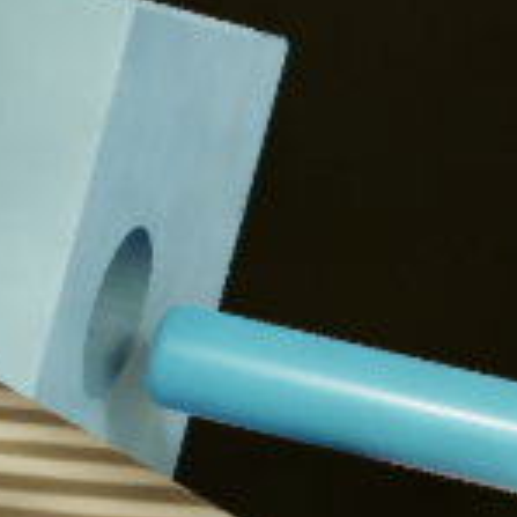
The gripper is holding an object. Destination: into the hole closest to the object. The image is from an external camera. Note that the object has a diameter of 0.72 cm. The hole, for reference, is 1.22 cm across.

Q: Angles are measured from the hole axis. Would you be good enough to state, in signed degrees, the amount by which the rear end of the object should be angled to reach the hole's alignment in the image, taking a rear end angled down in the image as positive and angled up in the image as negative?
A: +3°

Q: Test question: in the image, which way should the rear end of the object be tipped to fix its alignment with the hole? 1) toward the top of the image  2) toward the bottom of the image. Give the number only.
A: 2

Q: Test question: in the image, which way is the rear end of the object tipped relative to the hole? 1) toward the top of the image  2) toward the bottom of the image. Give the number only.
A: 1

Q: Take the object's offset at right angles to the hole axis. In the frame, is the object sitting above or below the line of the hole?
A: Below

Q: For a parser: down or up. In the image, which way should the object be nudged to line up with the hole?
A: up

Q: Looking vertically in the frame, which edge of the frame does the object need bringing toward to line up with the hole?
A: The top edge

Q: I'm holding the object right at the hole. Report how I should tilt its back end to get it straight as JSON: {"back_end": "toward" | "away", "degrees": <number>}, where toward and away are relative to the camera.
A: {"back_end": "toward", "degrees": 4}

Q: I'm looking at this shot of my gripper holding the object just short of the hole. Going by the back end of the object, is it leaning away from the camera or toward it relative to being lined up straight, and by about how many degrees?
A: Away from the camera, 4°
